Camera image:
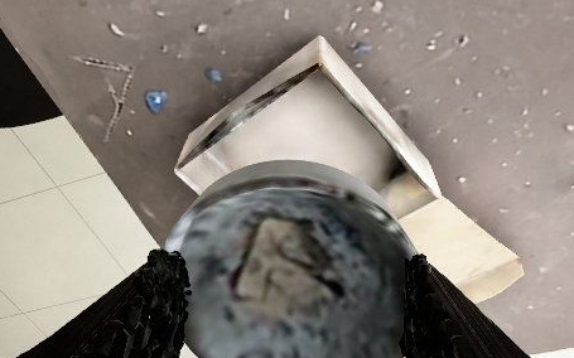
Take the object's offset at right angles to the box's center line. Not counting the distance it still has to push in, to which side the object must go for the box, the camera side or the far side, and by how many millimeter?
To the far side, 3.7 mm.

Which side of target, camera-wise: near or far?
Near.

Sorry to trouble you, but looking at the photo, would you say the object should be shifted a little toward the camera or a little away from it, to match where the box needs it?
away

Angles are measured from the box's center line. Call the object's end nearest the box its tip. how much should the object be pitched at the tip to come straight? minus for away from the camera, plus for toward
+13.9°

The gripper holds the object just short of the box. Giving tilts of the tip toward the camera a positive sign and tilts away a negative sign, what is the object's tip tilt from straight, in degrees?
-13.9°

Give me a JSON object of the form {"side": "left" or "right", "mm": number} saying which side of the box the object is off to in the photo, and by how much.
{"side": "left", "mm": 3.1}

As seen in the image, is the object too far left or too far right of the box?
Too far left
